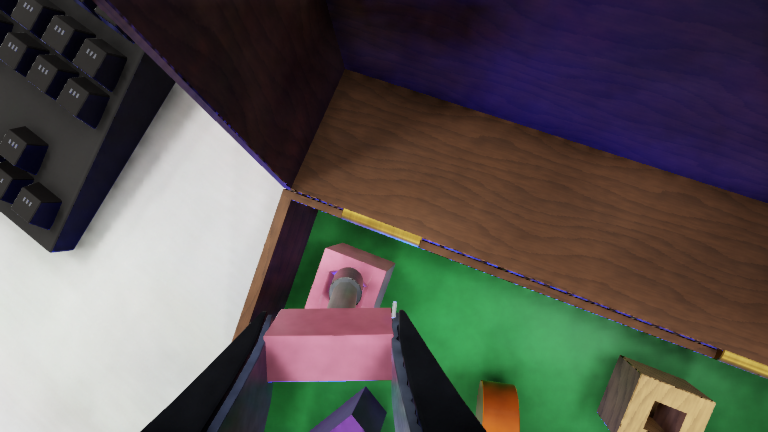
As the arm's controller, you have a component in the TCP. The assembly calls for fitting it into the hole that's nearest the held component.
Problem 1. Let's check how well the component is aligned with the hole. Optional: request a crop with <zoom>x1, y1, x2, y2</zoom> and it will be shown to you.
<zoom>270, 180, 420, 330</zoom>
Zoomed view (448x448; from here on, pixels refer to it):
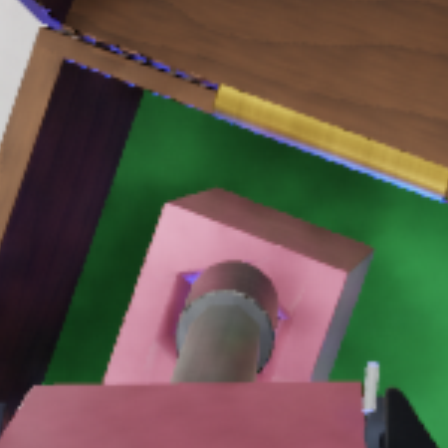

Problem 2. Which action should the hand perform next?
Tilt the component's rear end 10 deg to the left and 7 deg toward the top of the picture, pivoting on its leading end. Move the component 3 mm to the left and 4 mm toward the bottom of the picture. Then guide it straight in.
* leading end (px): (233, 303)
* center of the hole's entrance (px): (223, 329)
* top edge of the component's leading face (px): (233, 259)
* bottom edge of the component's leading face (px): (233, 347)
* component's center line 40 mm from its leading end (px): (203, 425)
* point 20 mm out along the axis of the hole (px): (178, 362)
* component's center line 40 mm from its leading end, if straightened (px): (128, 374)
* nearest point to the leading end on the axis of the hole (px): (210, 338)
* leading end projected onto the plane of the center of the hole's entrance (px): (244, 296)
